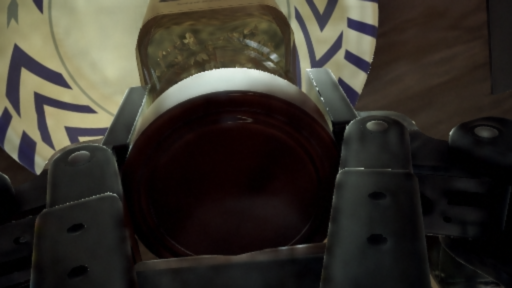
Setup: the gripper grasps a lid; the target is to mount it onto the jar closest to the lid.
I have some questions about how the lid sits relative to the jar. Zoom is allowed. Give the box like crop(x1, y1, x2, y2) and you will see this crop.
crop(80, 0, 360, 280)
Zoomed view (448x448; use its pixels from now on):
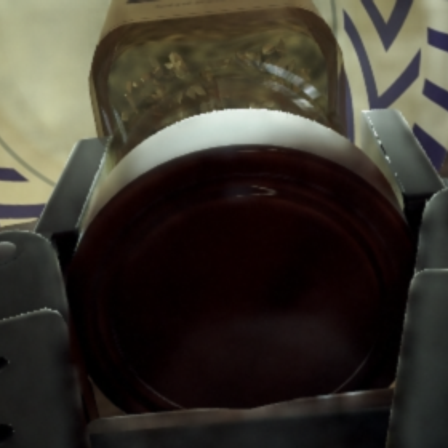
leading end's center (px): [246, 263]
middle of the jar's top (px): [236, 217]
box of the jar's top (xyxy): [109, 97, 358, 320]
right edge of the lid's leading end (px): [408, 242]
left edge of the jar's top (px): [111, 236]
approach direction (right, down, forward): [-0.12, -0.48, 0.87]
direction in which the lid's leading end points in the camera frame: [-0.06, -0.47, 0.88]
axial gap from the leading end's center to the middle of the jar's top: 0.0142 m
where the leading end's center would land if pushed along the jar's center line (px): [238, 214]
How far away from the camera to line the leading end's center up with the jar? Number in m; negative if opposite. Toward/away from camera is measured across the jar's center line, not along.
0.0005
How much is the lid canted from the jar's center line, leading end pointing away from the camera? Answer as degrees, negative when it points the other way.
1
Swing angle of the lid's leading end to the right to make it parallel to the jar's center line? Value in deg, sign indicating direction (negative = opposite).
-3
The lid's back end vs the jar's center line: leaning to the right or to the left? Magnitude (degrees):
left, 3 degrees
